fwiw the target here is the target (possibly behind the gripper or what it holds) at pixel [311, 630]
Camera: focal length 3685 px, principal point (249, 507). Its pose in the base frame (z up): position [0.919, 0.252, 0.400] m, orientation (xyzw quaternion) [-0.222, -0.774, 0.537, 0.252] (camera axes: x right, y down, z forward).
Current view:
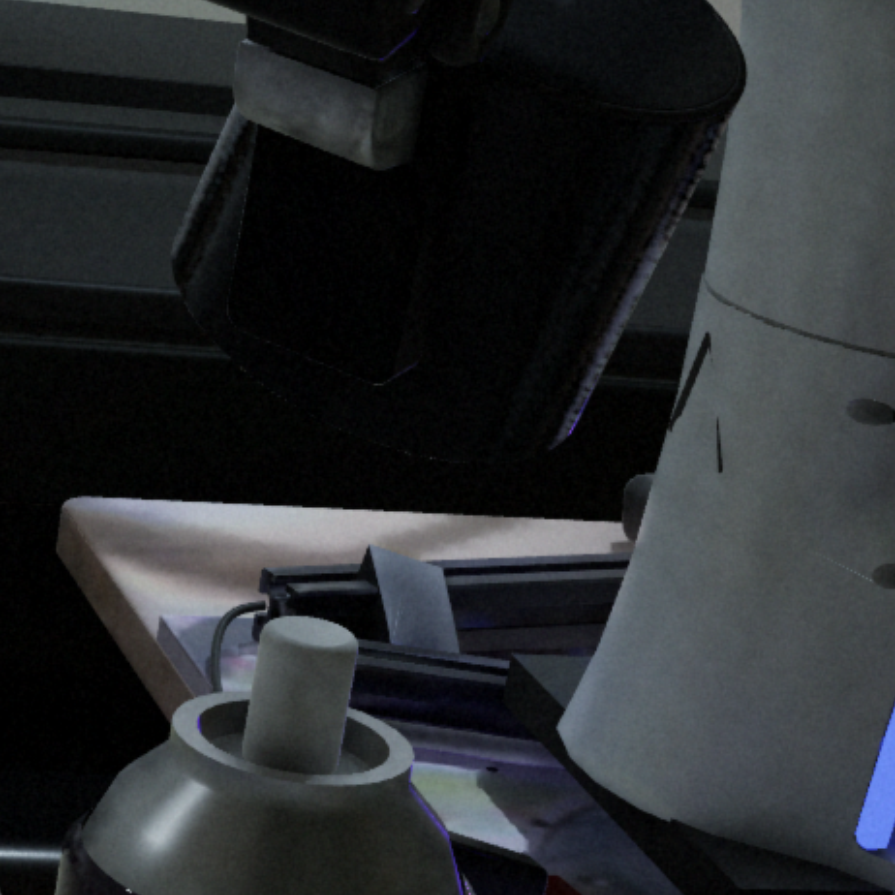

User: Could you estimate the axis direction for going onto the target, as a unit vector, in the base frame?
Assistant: [0.00, 0.00, -1.00]
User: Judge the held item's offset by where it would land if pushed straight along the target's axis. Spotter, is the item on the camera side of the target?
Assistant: Yes
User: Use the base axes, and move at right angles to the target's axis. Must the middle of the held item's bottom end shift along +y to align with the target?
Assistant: no
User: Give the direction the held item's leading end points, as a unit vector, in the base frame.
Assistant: [0.00, -0.35, -0.94]
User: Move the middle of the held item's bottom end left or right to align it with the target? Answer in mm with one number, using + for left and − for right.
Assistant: 1.8
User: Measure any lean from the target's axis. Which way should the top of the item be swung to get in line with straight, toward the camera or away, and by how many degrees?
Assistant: Away from the camera, 15°
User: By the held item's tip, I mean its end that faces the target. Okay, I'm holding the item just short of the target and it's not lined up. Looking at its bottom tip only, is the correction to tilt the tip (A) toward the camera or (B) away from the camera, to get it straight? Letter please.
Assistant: A
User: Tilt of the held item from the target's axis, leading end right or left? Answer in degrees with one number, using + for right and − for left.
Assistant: -14
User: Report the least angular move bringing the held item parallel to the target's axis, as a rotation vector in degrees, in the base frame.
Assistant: [20, 0, 0]
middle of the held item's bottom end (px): (377, 325)
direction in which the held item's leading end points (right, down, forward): [-0.36, 0.77, 0.53]
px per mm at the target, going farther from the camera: 2.7
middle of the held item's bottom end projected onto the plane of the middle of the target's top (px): (324, 637)
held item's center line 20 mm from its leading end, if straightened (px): (405, 160)
